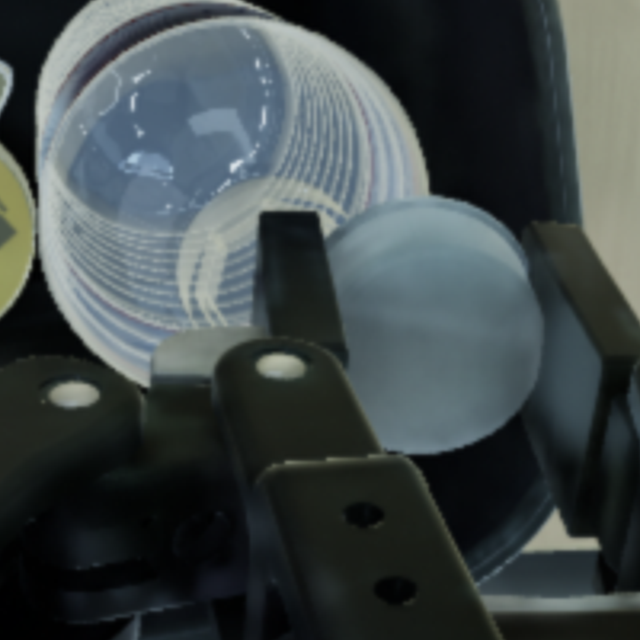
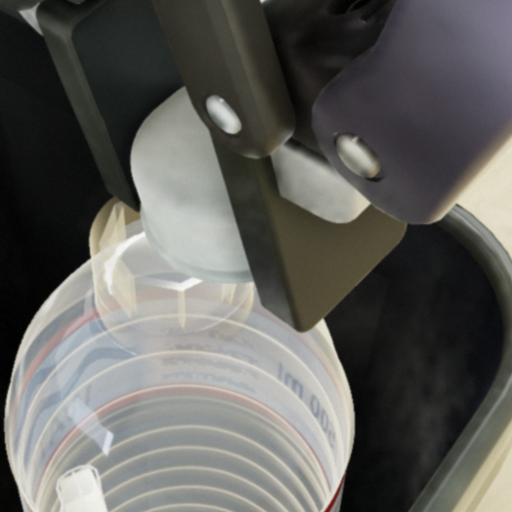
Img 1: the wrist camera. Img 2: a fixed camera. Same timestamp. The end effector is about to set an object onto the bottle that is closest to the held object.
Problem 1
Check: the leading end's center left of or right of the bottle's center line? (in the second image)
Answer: Right
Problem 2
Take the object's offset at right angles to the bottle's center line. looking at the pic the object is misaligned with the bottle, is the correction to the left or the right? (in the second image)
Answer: to the left
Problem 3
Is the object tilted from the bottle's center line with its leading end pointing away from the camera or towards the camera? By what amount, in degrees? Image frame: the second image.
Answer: Away, 3°
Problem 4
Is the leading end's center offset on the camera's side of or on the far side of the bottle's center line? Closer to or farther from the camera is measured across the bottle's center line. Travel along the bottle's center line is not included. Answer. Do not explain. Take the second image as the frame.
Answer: Camera's side
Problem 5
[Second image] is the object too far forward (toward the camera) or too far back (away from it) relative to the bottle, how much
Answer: too far forward, 8 mm
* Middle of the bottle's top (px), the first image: [286, 295]
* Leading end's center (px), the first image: [416, 308]
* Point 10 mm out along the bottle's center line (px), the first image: [300, 316]
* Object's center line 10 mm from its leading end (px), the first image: [428, 347]
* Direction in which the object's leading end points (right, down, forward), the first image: [0.00, -0.39, 0.92]
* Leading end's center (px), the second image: [244, 198]
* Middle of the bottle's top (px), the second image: [171, 234]
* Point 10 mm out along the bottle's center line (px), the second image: [169, 189]
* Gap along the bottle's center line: 16 mm
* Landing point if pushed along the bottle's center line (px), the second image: [242, 272]
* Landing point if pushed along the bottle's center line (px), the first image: [385, 275]
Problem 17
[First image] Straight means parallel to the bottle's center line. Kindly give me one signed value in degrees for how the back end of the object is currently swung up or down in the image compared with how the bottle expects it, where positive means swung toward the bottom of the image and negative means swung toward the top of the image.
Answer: +10°
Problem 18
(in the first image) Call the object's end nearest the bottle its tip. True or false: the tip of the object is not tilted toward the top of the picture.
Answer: False
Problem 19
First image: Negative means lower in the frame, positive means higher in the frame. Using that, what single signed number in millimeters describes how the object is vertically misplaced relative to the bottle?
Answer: +2 mm
